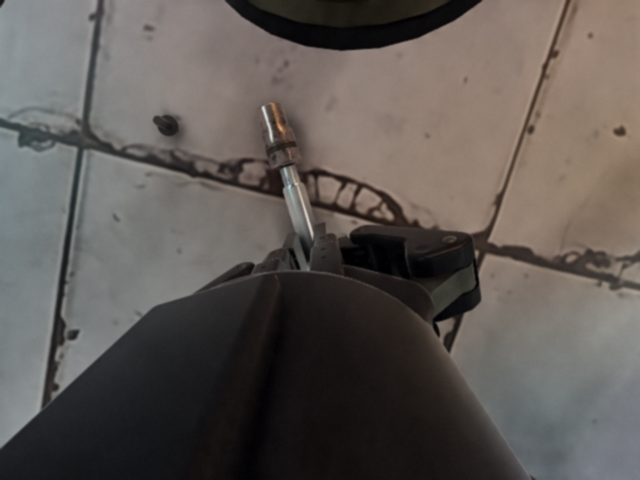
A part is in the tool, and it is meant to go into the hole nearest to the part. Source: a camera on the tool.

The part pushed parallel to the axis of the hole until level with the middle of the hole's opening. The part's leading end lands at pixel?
(286, 164)
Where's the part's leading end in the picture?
(287, 168)
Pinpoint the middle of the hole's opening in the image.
(286, 165)
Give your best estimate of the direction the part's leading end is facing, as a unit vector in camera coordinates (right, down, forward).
[-0.29, -0.95, -0.06]
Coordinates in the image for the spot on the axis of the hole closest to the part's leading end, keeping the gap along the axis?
(288, 168)
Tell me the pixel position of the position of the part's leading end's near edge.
(287, 166)
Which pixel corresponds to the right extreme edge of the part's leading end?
(295, 166)
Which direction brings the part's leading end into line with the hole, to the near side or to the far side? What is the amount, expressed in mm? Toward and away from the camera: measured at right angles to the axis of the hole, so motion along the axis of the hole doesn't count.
Hard to tell from this view: somewhere between 3.0 mm to the near side and 15.0 mm to the far side. A closer look or another angle would help.
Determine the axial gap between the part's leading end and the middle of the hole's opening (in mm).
2.4 mm
